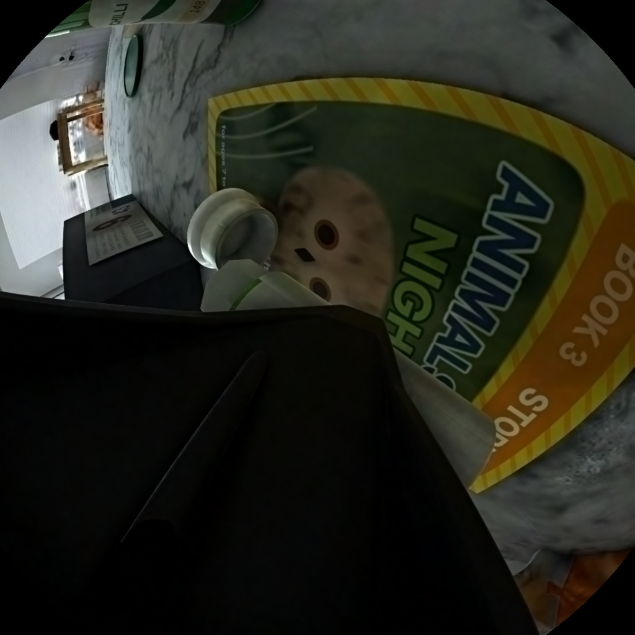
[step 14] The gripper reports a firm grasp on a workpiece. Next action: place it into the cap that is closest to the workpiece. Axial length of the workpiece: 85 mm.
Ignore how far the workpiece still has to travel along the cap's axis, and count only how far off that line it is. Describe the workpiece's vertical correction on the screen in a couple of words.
Move it up
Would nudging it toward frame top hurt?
No
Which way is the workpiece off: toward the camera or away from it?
Toward the camera, 5.6 mm.
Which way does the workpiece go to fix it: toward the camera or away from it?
Away from the camera, 5.6 mm.
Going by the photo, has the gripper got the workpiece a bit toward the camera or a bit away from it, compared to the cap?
A bit toward the camera, 5.6 mm.
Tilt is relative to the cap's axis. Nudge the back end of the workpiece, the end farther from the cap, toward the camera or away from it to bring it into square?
Toward the camera
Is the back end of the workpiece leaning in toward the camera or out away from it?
away
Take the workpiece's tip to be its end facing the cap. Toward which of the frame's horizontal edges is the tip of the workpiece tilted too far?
Toward the bottom edge
